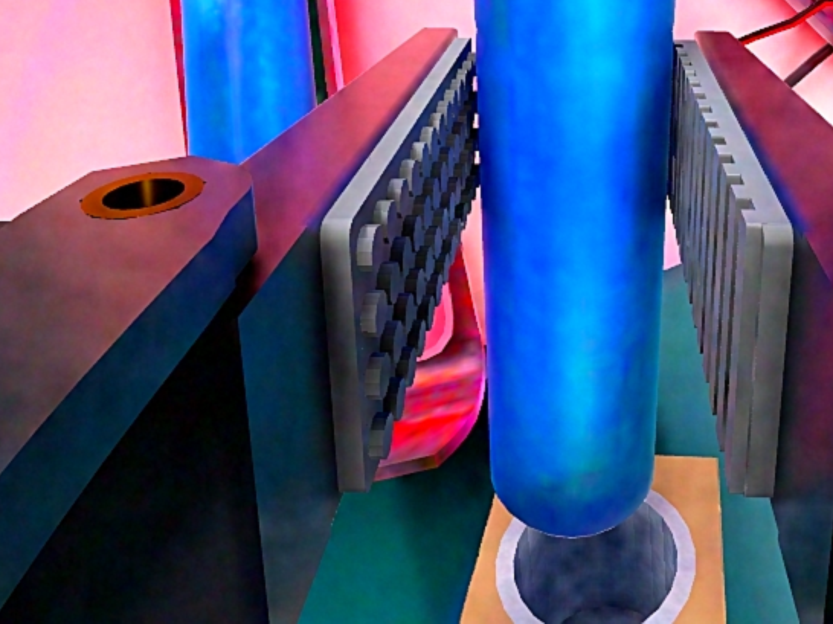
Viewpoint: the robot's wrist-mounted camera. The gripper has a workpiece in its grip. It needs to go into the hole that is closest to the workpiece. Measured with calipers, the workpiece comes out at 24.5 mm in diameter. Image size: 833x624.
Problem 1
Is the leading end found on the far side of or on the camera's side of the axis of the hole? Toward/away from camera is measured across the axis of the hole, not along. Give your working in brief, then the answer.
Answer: Leading end at (572, 472), hole at (595, 556)
Gap along the axis ≈ 15.6 mm
Pushed straight in, it lands at (579, 553)
Its miss has a component of 4.3 px away from the camera
Scale that way ≈ 5.72 px/mm
Offset = 4.3 / 5.72 = 0.8 mm
So: Far side
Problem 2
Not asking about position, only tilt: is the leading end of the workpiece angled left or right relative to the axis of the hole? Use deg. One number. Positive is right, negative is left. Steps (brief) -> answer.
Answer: Leading end at (572, 472)
50 mm back along its center line: (573, 178)
If it were straight, that would be at (545, 171)
The difference has a component of 27.5 px right
At about 7.5 px/mm, that's 27.5 / 7.5 = 3.7 mm
Its rear end leans asin(3.7 / 50) = 4° that way, so its leading end points left
So: -4
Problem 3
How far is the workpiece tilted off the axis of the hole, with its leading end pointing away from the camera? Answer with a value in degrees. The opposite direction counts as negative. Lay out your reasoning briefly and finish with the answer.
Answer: If it were straight, the workpiece would be seen about 46° from end-on
It's seen about 43° from end-on
Its rear end leans 46 - 43 = 3° towards the camera, so its leading end points away from the camera
So: 3
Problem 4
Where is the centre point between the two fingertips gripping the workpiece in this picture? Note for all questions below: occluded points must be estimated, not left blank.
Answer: (574, 121)
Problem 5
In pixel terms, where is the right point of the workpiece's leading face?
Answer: (650, 468)
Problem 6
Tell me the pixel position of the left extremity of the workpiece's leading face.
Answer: (493, 477)
